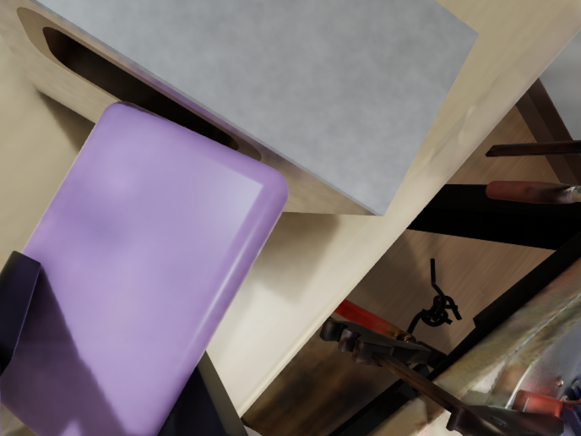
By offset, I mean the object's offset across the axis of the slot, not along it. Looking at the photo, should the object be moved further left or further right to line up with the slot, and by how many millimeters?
Further left, 18 mm
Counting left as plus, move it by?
18 mm
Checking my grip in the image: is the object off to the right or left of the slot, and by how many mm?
Right, 18 mm
